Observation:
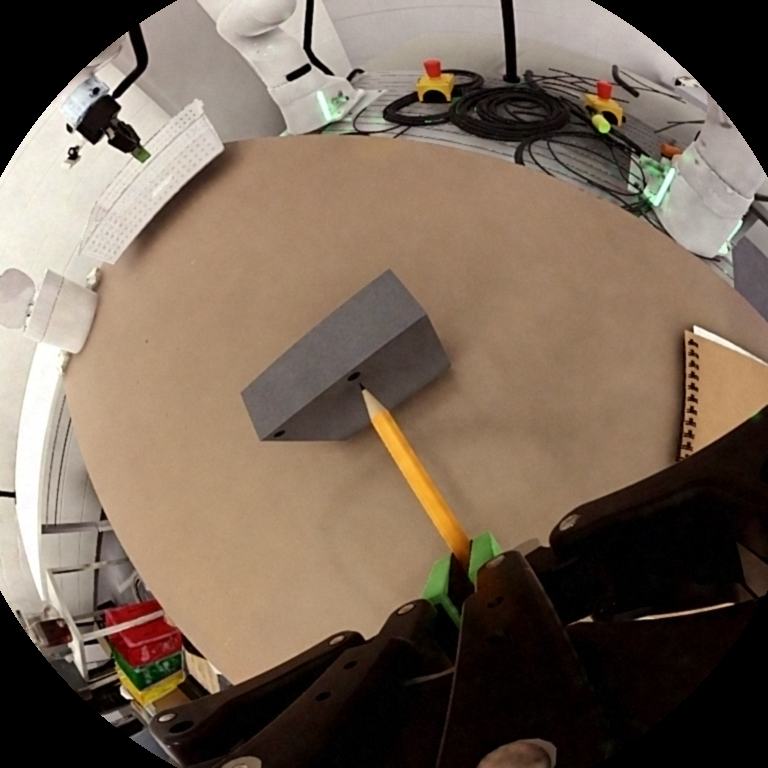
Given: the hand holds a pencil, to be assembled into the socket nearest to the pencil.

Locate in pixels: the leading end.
[359, 382]
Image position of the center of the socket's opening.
[354, 376]
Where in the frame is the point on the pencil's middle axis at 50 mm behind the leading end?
[427, 492]
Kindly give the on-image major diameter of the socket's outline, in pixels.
15 px
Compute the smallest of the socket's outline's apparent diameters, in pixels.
6 px
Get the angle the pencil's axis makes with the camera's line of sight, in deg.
69°
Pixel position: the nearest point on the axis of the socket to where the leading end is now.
[356, 380]
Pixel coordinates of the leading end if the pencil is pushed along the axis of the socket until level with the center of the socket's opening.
[356, 378]
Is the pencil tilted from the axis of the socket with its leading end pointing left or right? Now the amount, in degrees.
0°
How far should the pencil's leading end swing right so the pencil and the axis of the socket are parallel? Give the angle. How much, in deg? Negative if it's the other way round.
0
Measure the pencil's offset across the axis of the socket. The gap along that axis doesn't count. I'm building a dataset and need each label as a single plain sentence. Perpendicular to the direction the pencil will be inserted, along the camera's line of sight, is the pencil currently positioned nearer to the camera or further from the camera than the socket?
It is positioned further from the camera.
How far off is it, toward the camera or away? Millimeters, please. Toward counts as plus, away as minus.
-3.4 mm
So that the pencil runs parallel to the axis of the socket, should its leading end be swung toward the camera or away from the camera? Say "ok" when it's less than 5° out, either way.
ok
